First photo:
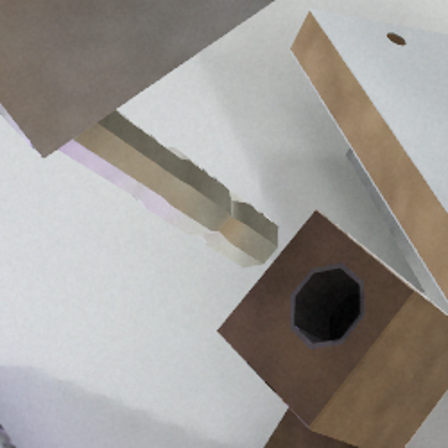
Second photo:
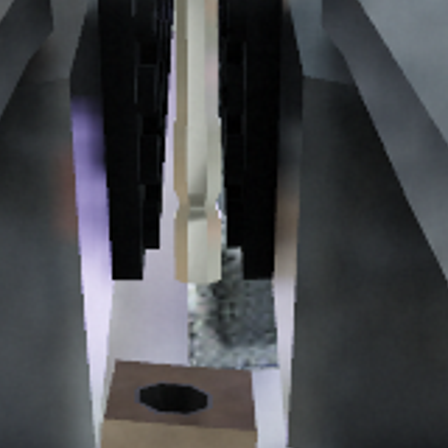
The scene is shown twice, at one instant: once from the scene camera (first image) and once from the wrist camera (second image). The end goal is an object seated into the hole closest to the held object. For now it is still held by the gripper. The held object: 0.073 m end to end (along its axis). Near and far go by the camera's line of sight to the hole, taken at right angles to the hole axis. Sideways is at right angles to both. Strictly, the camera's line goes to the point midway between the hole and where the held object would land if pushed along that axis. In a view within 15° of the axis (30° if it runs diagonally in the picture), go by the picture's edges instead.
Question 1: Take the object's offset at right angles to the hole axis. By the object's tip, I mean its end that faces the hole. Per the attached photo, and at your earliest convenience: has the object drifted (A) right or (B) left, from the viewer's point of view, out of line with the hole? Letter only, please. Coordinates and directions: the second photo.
A

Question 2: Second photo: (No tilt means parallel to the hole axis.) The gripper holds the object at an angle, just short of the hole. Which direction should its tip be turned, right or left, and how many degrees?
Left, 5 degrees

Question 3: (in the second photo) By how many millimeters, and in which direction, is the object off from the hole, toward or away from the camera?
1.6 mm toward the camera

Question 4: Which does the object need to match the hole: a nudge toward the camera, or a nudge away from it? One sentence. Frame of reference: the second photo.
It needs a nudge away from the camera.
